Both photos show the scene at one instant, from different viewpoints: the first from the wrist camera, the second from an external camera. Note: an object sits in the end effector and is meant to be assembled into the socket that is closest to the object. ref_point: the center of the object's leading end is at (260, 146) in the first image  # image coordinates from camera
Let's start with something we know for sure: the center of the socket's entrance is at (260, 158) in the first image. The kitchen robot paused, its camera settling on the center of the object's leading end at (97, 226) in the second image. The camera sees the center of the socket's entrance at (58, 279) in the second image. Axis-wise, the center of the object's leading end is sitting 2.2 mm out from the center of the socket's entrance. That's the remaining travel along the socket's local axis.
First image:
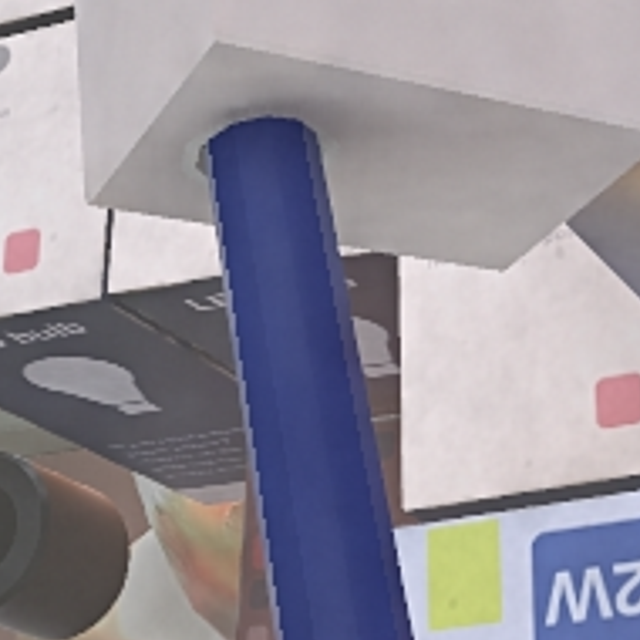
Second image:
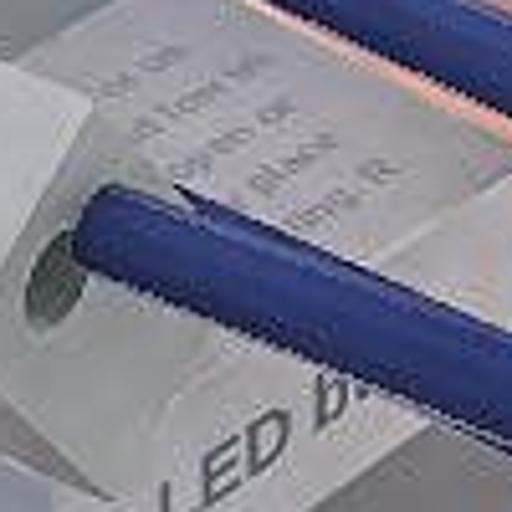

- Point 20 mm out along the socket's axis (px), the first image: (282, 413)
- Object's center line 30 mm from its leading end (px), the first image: (329, 552)
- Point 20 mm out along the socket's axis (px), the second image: (254, 363)
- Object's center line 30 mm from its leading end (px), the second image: (409, 349)
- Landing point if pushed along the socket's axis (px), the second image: (76, 217)
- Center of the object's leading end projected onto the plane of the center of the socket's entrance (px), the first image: (258, 119)
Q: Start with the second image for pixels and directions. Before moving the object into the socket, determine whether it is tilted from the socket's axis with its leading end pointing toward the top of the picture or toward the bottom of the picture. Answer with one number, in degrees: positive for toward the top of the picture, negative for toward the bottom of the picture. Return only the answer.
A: -1
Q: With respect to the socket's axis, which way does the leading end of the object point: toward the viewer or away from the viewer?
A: Toward
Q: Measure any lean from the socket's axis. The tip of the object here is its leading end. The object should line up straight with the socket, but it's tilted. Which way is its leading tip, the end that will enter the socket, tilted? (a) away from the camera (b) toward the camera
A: b
